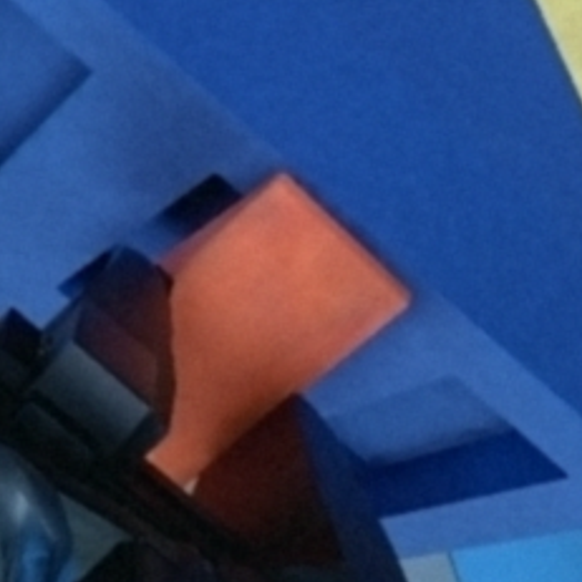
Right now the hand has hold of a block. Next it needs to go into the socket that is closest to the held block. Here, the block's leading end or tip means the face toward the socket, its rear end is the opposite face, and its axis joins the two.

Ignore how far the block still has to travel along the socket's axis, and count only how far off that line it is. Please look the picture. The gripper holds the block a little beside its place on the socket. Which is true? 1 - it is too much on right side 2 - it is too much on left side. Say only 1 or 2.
1
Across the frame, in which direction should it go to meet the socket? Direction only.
left
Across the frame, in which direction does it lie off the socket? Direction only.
right
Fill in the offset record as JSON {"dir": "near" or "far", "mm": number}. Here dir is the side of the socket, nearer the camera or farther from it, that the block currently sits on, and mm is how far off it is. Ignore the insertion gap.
{"dir": "near", "mm": 10.7}
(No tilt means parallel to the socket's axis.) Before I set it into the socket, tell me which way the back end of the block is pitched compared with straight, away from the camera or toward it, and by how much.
Toward the camera by 5°
